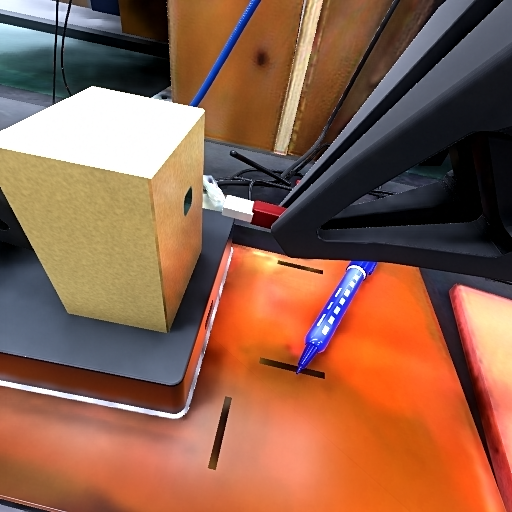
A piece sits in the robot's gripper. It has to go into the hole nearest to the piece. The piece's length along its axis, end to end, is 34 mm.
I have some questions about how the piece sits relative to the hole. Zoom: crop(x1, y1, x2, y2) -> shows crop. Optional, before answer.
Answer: crop(160, 140, 300, 280)
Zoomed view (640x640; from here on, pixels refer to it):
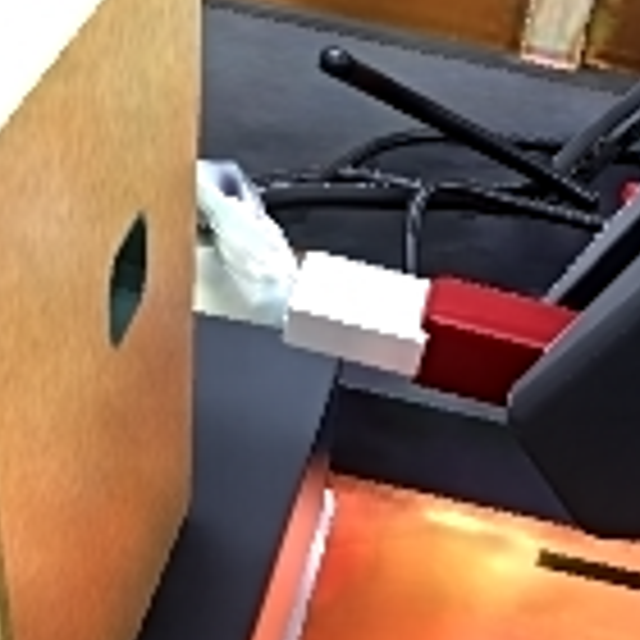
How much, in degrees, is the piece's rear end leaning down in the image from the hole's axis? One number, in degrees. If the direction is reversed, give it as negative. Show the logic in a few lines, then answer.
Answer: Leading end at (294, 295)
10 mm back along its center line: (422, 328)
If it were straight, that would be at (423, 321)
The difference has a component of 7.0 px down in the image
At about 13.28 px/mm, that's 7.0 / 13.28 = 0.5 mm
Its rear end leans asin(0.5 / 10) = 3° that way, so its leading end points up in the image
Answer: 3
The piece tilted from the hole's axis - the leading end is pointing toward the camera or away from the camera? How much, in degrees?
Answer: Toward, 2°
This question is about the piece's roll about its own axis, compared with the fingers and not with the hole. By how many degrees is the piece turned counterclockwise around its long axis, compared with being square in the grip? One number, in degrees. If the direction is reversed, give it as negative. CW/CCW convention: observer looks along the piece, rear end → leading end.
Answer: 1
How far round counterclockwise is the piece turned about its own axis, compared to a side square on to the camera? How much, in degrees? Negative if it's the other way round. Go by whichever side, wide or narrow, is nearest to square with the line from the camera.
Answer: 35
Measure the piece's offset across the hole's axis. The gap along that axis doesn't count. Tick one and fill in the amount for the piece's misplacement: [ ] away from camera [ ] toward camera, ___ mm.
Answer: Away from camera, 2.0 mm
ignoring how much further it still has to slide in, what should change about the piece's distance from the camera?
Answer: make it closer
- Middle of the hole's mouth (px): (128, 279)
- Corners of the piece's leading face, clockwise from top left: (308, 248), (302, 286), (280, 344), (286, 305)
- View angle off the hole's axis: 76°
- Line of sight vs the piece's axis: 85°
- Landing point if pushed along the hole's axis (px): (138, 263)
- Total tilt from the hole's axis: 4°
